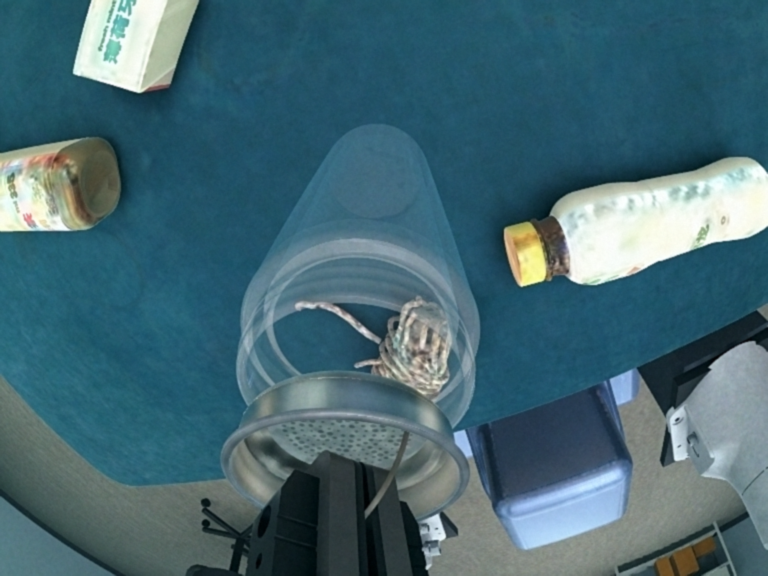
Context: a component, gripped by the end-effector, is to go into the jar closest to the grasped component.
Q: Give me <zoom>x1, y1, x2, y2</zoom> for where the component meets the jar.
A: <zoom>190, 110, 640, 560</zoom>
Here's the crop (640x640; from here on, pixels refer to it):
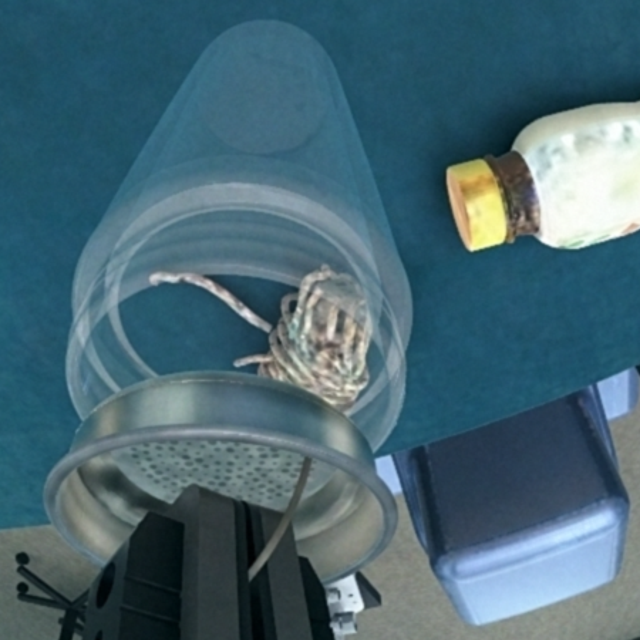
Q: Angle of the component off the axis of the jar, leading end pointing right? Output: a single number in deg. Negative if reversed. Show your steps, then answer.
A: Leading end at (223, 455)
10 mm back along its center line: (220, 508)
If it were straight, that would be at (218, 507)
The difference has a component of 1.8 px right
At about 6.69 px/mm, that's 1.8 / 6.69 = 0.3 mm
Its rear end leans asin(0.3 / 10) = 2° that way, so its leading end points left
So: -2
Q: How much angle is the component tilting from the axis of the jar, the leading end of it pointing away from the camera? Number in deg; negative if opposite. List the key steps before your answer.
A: Leading end at (223, 455)
10 mm back along its center line: (220, 508)
If it were straight, that would be at (218, 507)
The difference has a component of 1.0 px farther from the camera
At about 3.42 px/mm, that's 1.0 / 3.42 = 0.3 mm
Its rear end leans asin(0.3 / 10) = 2° that way, so its leading end points closer to the camera
So: -2
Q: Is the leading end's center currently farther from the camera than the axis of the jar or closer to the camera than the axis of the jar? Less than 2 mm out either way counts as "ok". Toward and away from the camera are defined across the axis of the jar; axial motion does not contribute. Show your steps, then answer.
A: Leading end at (223, 455), jar at (232, 407)
Gap along the axis ≈ 8.2 mm
Pushed straight in, it lands at (227, 418)
Its miss has a component of 11.7 px farther from the camera
Scale that way ≈ 3.86 px/mm
Offset = 11.7 / 3.86 = 3.0 mm
So: farther
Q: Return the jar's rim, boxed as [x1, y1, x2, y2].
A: [77, 276, 391, 494]
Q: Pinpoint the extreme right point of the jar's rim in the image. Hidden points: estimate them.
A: (387, 419)
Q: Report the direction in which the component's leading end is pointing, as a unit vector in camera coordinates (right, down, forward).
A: [-0.01, -0.56, 0.83]
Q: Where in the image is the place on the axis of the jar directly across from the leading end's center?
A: (228, 444)
